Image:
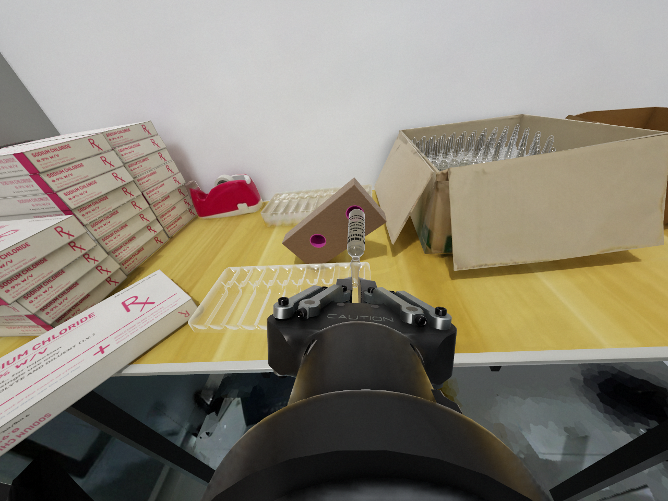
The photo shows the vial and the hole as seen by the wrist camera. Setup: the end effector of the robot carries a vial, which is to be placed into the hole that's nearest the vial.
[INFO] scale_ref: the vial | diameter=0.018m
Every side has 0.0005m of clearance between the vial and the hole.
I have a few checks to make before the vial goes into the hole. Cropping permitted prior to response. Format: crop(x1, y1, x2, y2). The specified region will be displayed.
crop(300, 180, 400, 280)
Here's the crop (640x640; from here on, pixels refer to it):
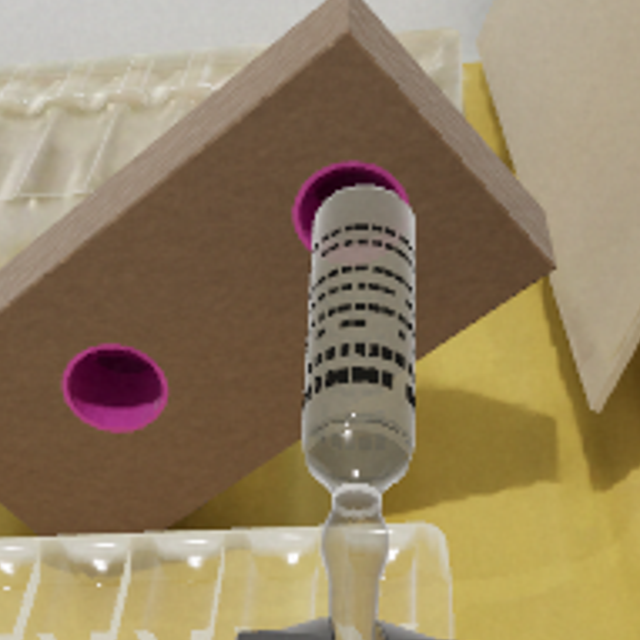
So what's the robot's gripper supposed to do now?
Tilt the vial's rear end 17° towards the camera, pivoting on its leading end. Move the vial 2.4 mm left and 1.8 mm away from the camera. Then push it straight in.
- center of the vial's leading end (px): [364, 218]
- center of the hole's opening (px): [351, 214]
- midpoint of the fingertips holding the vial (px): [350, 635]
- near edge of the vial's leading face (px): [363, 181]
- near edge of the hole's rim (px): [350, 166]
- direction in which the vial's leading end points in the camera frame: [0.08, -0.80, 0.60]
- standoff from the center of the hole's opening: 4.9 mm
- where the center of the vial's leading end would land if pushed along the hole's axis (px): [364, 205]
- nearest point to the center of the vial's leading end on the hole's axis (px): [351, 227]
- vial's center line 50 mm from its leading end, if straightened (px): [366, 373]
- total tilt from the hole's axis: 17°
